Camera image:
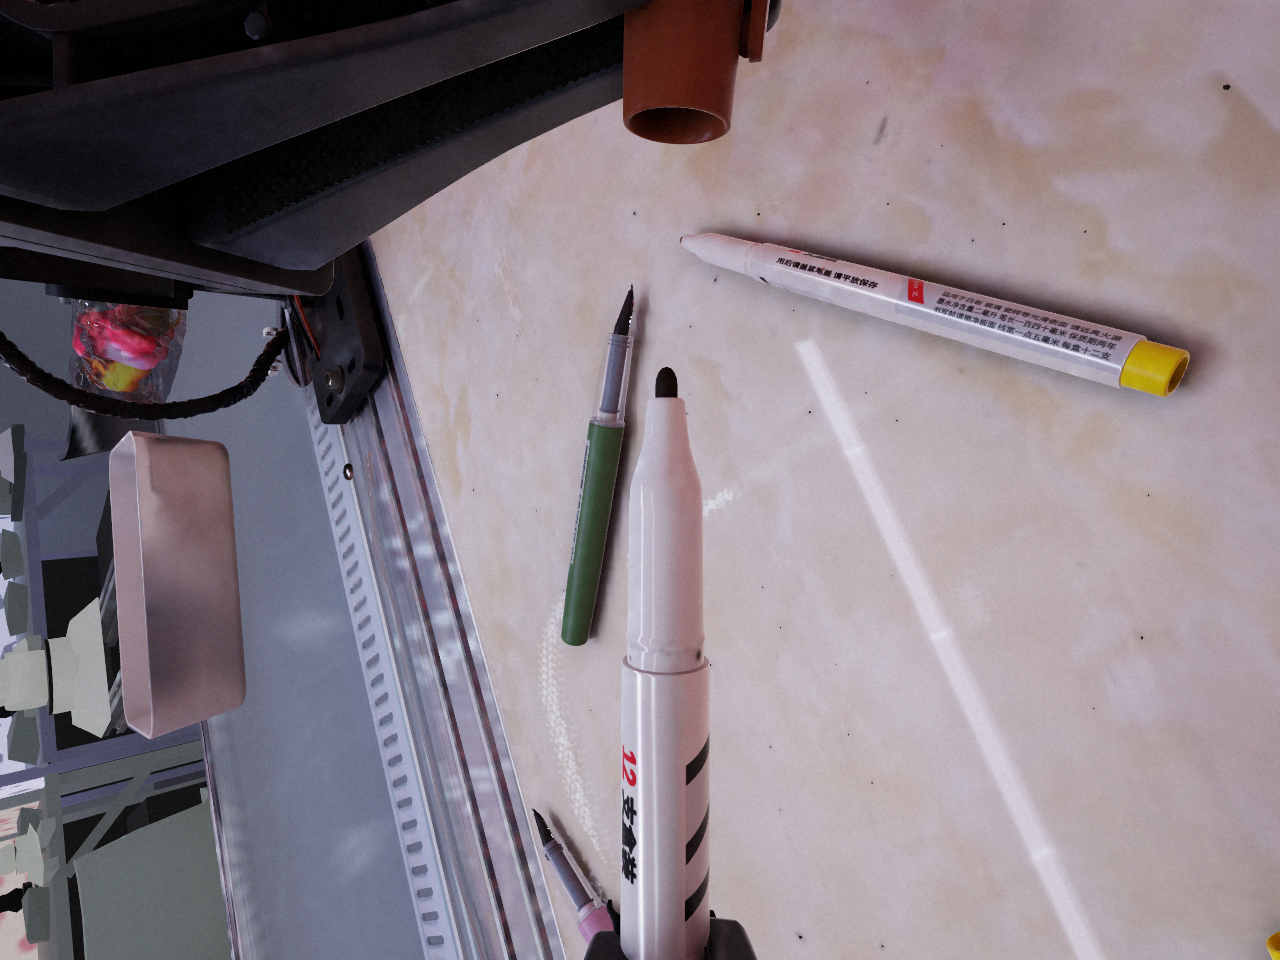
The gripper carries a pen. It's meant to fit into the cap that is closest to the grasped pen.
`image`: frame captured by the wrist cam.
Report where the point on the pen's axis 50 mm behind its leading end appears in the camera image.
(665, 806)

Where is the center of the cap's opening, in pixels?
(676, 126)

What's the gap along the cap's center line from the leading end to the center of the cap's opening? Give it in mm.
23 mm

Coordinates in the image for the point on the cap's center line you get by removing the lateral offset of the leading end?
(662, 364)

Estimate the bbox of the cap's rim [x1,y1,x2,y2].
[629, 107, 724, 143]

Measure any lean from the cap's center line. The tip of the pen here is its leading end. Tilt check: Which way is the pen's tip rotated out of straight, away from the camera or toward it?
The tip is rotated 2° away from the camera.

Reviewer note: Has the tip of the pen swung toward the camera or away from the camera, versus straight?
The tip has swung 2° away from the camera.

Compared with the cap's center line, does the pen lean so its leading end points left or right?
Left

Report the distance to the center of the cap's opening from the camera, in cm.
8.1 cm

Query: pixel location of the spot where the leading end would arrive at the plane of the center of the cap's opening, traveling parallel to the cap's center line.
(679, 145)

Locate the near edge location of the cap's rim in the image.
(677, 107)

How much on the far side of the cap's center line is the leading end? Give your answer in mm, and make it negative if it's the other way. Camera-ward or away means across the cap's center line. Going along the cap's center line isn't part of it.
5

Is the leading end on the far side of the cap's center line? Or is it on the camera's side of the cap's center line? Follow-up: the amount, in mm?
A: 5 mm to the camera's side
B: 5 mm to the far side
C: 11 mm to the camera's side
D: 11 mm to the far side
B

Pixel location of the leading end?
(666, 366)

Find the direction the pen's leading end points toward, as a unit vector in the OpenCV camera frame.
[0.00, -1.00, -0.08]
